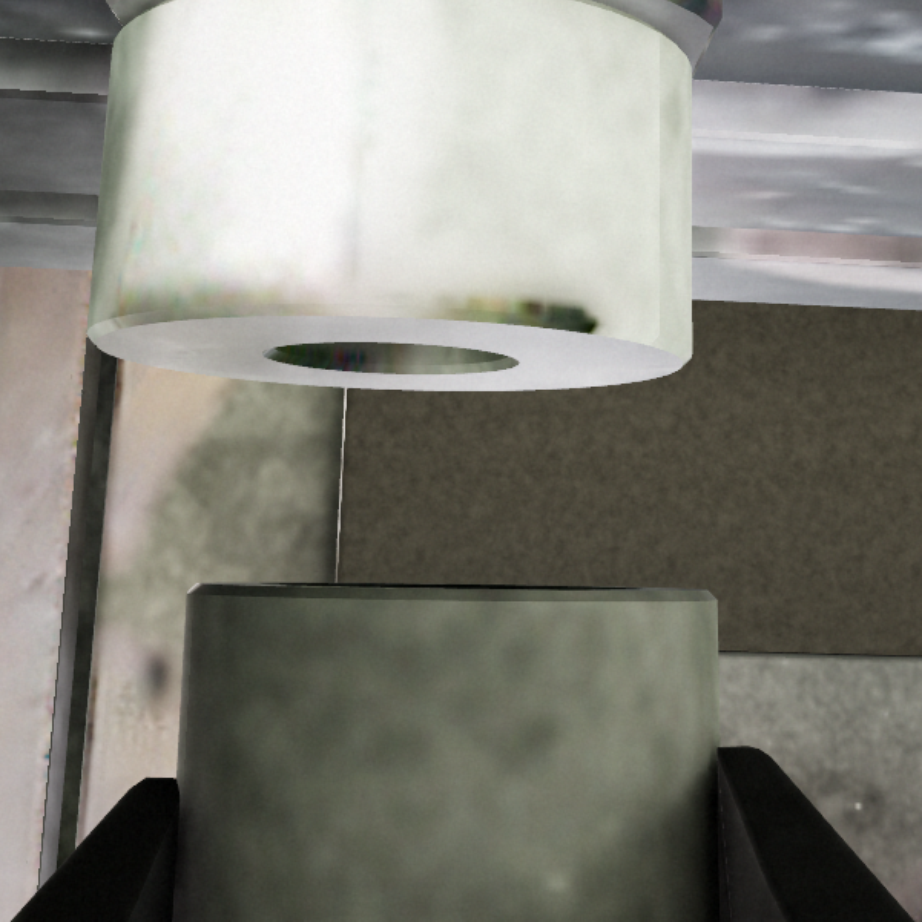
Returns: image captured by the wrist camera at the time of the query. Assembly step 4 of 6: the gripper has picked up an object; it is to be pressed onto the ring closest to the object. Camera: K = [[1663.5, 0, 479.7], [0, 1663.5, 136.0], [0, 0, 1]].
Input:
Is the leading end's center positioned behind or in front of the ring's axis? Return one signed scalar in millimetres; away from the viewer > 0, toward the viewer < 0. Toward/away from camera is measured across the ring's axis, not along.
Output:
-0.4

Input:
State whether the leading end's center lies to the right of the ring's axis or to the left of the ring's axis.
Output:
Right

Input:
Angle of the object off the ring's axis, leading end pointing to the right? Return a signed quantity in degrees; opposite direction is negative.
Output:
-1

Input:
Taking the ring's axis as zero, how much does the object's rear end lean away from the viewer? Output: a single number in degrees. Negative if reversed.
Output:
0
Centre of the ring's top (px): [390, 359]
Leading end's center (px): [452, 586]
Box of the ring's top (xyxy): [83, 315, 691, 392]
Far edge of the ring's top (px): [394, 390]
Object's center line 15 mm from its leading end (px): [448, 833]
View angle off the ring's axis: 83°
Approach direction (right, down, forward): [0.03, -0.97, 0.25]
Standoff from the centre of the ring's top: 14.6 mm
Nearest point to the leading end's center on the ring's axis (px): [381, 583]
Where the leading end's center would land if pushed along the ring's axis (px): [460, 361]
